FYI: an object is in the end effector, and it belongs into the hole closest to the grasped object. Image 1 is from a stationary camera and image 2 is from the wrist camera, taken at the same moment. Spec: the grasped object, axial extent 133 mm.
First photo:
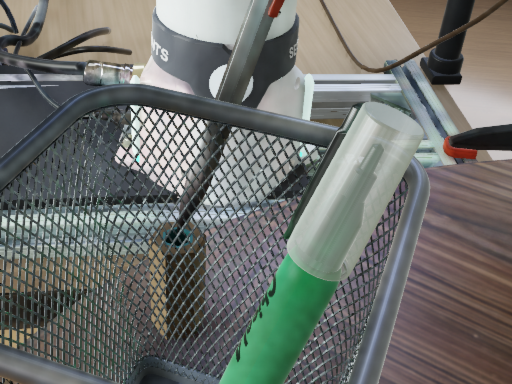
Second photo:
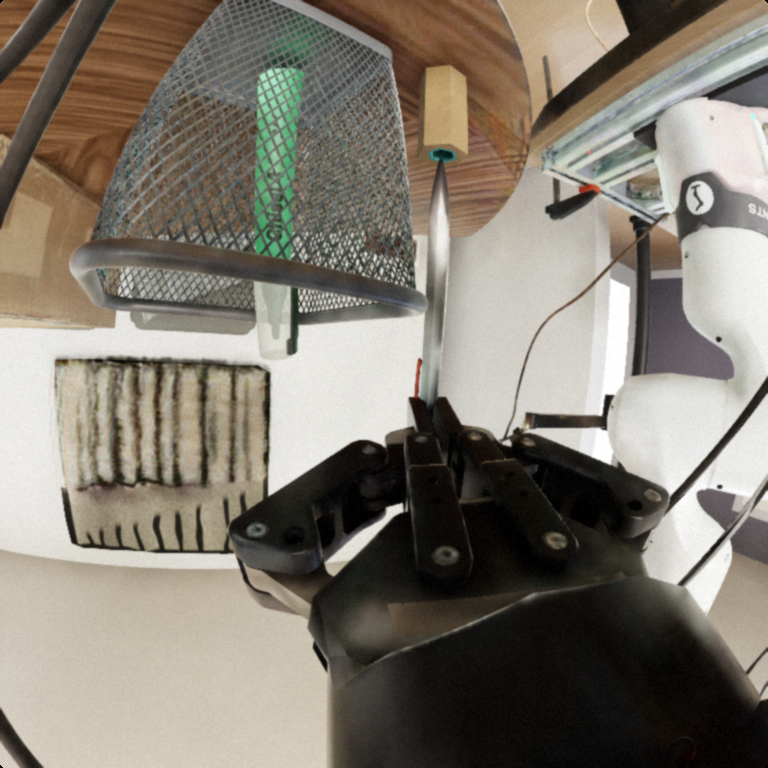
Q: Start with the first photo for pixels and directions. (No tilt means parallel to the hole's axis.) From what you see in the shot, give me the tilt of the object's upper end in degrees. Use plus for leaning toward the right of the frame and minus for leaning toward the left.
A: 18°
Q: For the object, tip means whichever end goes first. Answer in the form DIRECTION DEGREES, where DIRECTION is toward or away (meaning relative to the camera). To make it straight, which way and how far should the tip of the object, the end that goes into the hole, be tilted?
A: away 7
